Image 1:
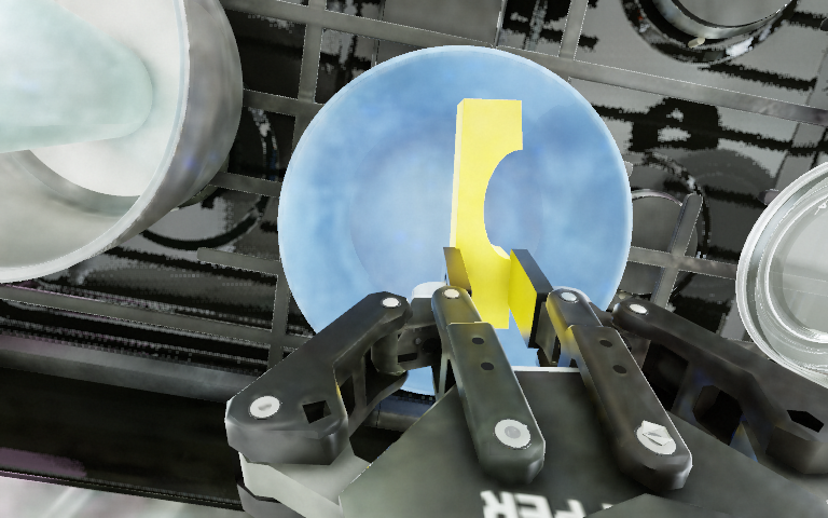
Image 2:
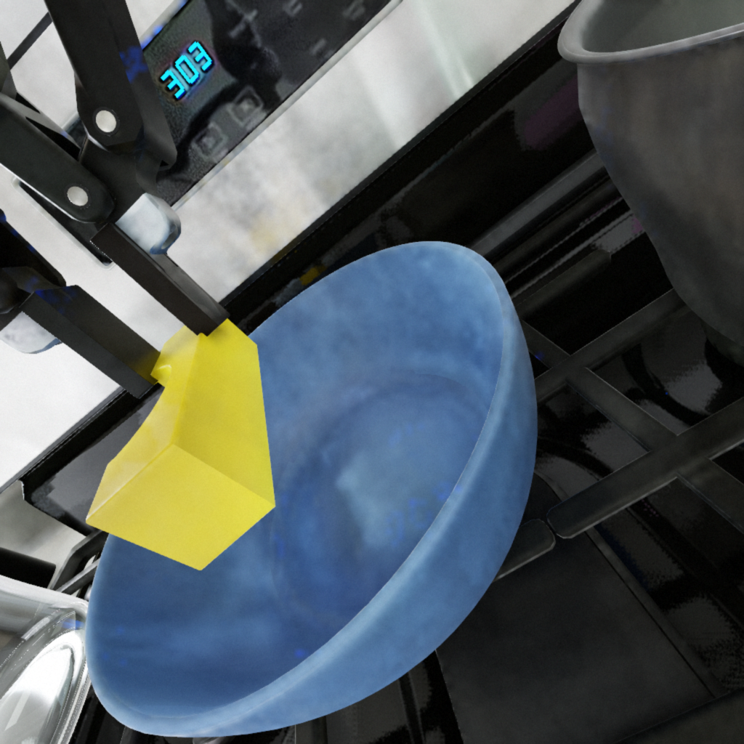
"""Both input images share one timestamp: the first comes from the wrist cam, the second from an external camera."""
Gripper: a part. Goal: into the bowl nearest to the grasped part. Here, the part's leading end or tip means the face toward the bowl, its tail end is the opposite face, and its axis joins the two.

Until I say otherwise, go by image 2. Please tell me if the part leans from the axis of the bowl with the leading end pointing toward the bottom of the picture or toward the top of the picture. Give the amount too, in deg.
0°

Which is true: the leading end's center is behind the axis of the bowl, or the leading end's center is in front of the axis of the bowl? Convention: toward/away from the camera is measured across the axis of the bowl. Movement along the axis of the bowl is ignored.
In front

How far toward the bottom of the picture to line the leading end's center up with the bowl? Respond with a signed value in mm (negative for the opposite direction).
-13.3

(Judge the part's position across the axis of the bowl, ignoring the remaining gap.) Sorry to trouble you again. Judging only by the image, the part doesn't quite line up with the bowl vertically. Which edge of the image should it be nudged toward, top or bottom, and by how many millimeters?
Top, 13.3 mm
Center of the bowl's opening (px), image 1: [454, 238]
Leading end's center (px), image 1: [477, 212]
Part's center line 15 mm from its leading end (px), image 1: [483, 217]
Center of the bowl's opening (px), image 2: [274, 400]
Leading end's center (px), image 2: [236, 423]
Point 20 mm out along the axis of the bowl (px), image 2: [231, 364]
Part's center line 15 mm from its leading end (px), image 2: [196, 395]
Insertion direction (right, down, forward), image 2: [0.57, 0.63, 0.53]
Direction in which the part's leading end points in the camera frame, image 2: [0.58, 0.62, 0.53]
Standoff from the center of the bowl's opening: 9.1 mm
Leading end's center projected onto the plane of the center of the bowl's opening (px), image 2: [257, 439]
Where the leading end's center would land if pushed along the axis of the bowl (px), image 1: [475, 210]
